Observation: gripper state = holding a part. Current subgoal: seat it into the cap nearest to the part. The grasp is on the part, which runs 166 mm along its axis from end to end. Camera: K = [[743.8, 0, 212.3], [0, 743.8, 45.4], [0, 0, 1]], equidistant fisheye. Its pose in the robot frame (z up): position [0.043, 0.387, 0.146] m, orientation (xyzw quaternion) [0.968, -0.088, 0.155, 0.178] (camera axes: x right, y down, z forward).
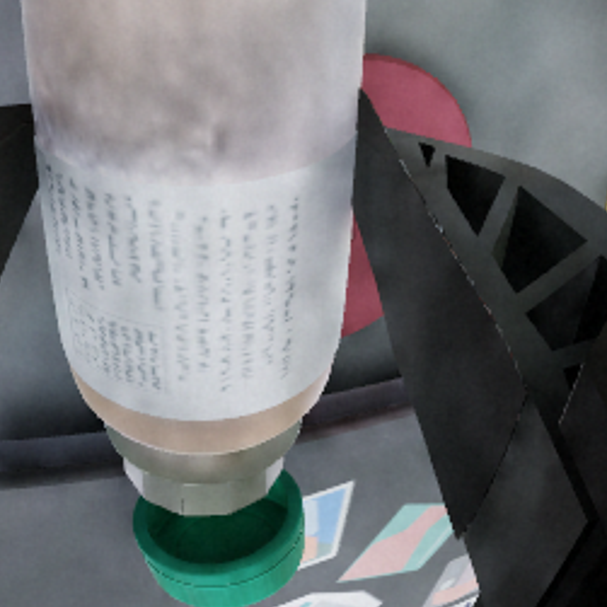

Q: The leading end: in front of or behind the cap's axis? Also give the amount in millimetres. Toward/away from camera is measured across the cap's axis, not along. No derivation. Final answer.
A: 0 mm

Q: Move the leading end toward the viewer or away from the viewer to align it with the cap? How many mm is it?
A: 0 mm

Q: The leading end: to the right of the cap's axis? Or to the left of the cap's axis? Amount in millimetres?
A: 0 mm

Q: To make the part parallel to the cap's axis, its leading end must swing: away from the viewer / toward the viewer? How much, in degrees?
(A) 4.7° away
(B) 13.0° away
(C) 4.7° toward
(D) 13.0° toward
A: C

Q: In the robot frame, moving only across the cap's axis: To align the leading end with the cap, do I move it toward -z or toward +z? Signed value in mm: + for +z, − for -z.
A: 0

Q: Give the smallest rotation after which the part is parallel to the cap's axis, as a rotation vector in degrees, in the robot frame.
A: [-6, 1, 7]

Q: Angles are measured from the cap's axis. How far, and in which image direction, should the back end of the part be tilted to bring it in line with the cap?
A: 7.6° to the left

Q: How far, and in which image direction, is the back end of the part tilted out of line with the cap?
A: 7.6° to the right

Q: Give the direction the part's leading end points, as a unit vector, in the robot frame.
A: [-0.12, -0.99, 0.03]
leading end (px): (203, 455)
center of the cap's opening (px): (216, 508)
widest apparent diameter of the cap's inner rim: 145 px
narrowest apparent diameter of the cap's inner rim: 103 px
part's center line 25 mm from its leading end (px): (201, 377)
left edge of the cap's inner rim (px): (145, 523)
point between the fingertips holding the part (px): (195, 104)
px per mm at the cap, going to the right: 4.2
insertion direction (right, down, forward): [0.16, 0.95, 0.25]
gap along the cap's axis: 20 mm
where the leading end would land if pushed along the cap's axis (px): (217, 509)
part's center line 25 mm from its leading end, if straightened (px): (183, 373)
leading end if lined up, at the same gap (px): (202, 455)
